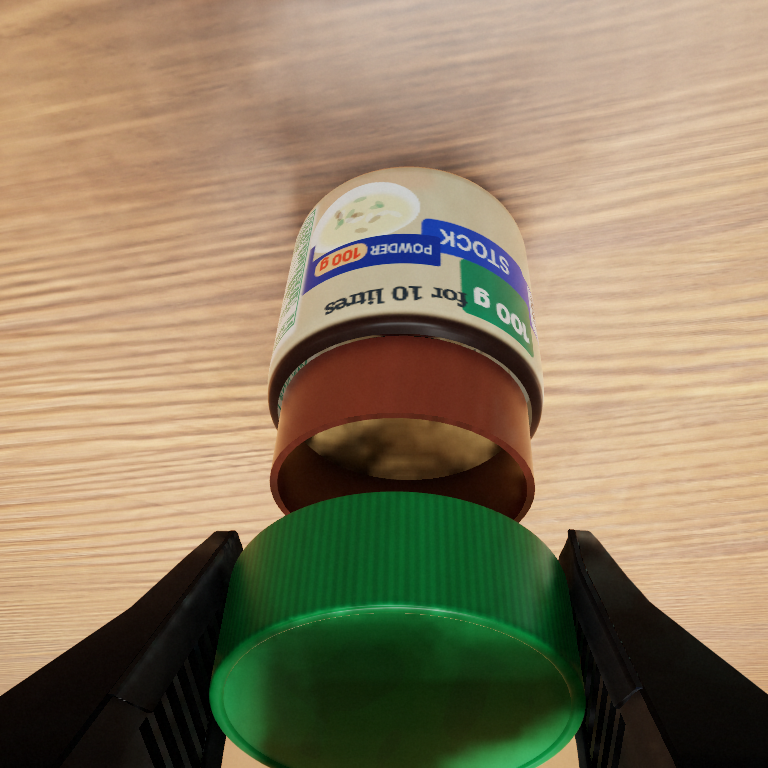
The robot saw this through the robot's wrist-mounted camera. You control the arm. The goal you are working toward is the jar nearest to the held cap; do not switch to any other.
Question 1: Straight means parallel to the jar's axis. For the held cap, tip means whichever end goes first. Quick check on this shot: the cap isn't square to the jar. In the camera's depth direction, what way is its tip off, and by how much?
Away from the camera, 10°

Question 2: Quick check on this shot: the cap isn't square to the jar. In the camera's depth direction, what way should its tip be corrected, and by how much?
Toward the camera, 10°
